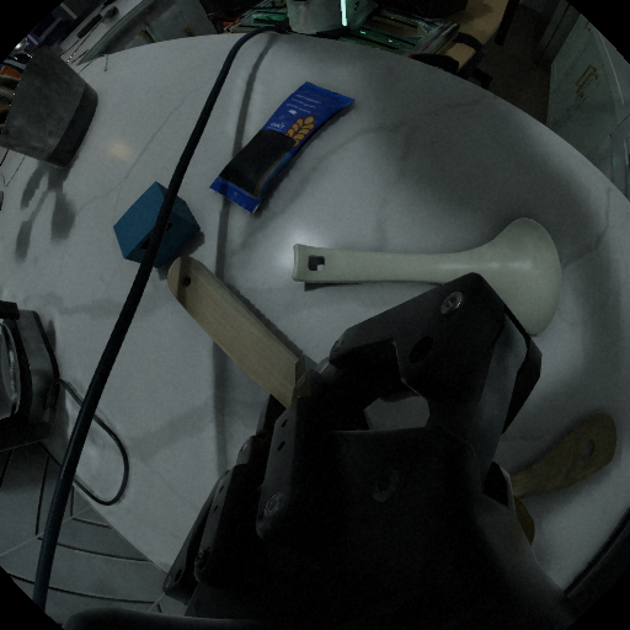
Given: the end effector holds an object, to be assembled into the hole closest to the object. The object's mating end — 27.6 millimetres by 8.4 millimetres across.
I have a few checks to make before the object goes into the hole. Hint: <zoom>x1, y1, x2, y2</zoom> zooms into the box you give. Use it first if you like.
<zoom>30, 160, 300, 430</zoom>
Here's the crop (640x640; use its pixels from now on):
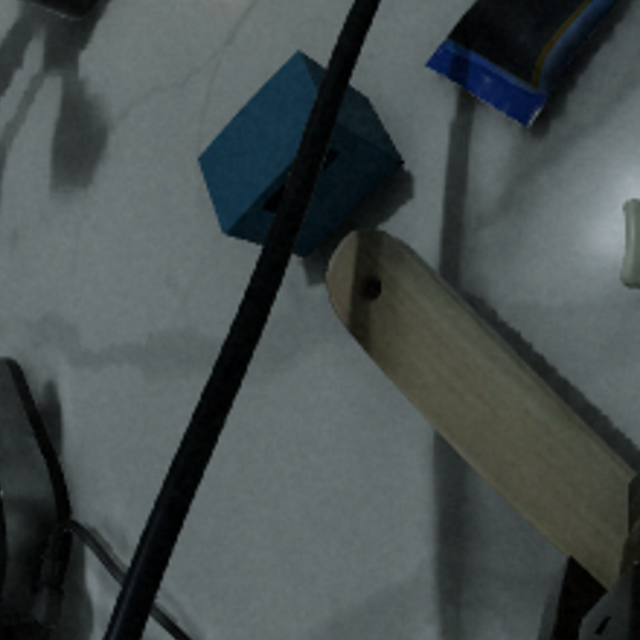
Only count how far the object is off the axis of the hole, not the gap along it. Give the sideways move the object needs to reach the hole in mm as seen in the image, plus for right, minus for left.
-3.5 mm
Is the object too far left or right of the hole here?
right
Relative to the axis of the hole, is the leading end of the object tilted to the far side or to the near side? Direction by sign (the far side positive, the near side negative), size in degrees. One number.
11
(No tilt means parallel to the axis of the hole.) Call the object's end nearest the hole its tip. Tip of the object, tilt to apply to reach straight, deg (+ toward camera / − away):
11°
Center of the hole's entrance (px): (300, 181)
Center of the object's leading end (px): (345, 249)
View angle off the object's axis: 48°
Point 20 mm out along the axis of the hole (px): (322, 229)
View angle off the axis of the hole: 52°
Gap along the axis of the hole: 30.4 mm
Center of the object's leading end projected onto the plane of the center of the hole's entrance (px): (309, 174)
